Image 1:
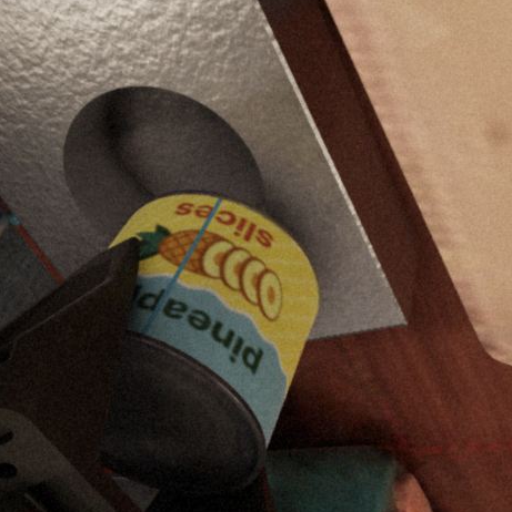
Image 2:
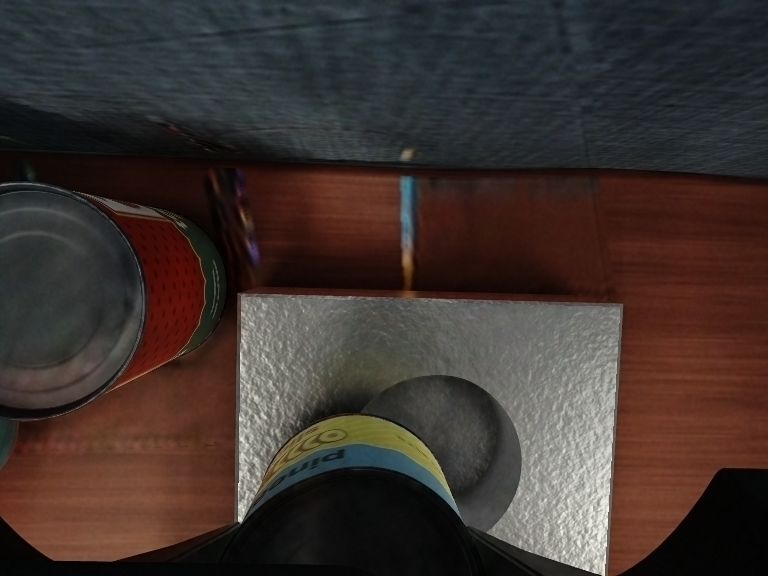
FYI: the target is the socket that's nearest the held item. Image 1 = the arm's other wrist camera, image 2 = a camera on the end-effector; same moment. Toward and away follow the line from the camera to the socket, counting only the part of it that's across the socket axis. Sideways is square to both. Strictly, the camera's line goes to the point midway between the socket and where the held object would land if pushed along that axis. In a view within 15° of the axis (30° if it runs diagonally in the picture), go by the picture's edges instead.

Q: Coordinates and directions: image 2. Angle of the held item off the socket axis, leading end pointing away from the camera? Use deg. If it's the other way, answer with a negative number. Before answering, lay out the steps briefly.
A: If it were straight, the held item would be seen about 27° from end-on
It's seen about 23° from end-on
Its tail end leans 27 - 23 = 4° closer to the camera, so its leading end points farther from the camera
=> 4
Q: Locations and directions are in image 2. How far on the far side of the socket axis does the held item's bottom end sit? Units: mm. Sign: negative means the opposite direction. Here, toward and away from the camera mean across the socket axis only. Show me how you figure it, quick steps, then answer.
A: Image 2: leading end at (355, 508), socket at (432, 463)
Image 1: leading end at (217, 277), socket at (160, 188)
Let g be the gap along the axis, d the offset away from image 2's camera, and s the offset to the right in image 2
s ≈ -29.1 mm
In image 2 it looks 4.8 mm out along the axis: 0.4 g + 0.9 d + 0.17 s = 4.8
In image 1 it looks 12.7 mm out along the axis: 0.64 g - 0.73 d - 0.25 s = 12.7
Solving: g = 13.8 mm, d = 4.7 mm
=> 4.7
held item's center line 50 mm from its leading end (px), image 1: (151, 404)
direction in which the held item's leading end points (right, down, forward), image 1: [0.34, -0.67, 0.66]
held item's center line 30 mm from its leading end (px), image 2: (352, 555)
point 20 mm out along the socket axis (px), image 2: (441, 488)
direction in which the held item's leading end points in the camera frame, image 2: [-0.03, -0.01, 1.00]
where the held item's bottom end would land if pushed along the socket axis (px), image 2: (355, 490)
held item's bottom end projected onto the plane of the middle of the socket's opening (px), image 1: (229, 250)
